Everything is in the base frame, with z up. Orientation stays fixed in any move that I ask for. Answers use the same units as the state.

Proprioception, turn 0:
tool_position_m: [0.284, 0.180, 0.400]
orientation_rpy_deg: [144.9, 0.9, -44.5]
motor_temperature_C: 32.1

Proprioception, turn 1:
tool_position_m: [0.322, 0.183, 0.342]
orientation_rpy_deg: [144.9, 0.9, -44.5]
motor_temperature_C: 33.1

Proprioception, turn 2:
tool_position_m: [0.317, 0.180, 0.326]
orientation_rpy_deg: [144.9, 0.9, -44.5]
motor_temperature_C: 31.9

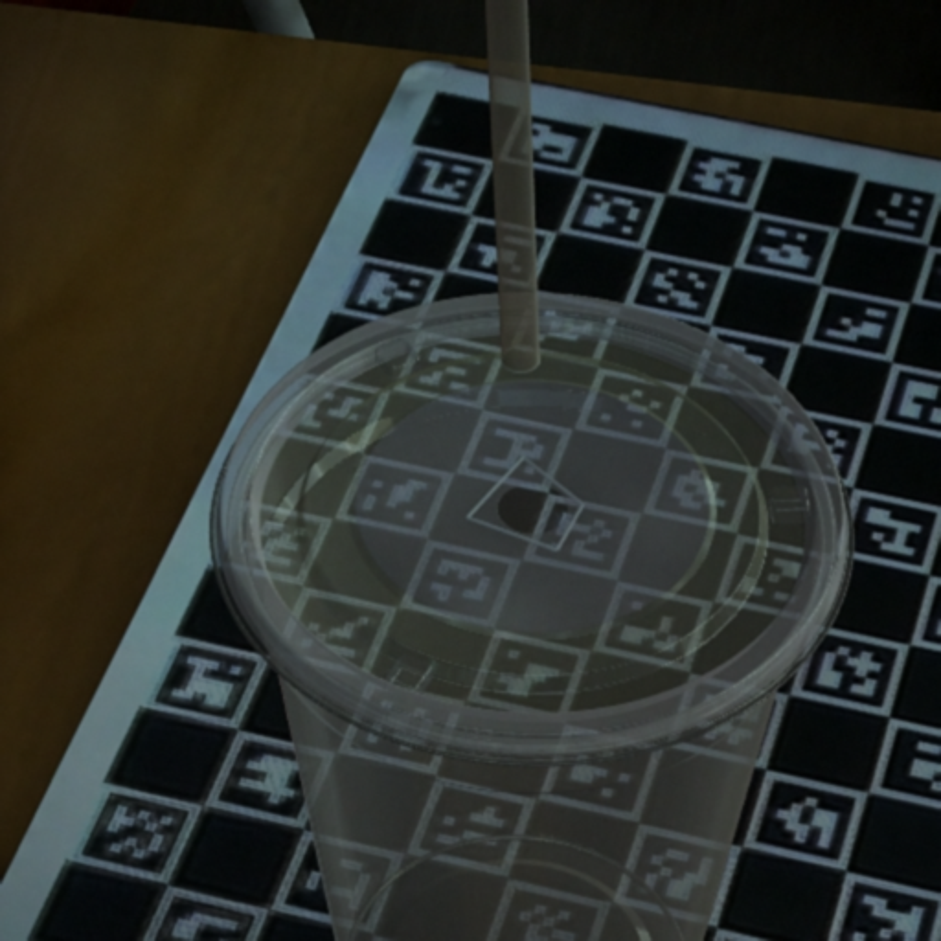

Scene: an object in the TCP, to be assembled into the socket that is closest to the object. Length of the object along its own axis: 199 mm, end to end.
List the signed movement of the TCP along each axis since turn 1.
[-0.005, -0.003, -0.016]

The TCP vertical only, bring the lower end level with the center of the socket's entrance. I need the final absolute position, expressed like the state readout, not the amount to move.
[0.317, 0.180, 0.294]
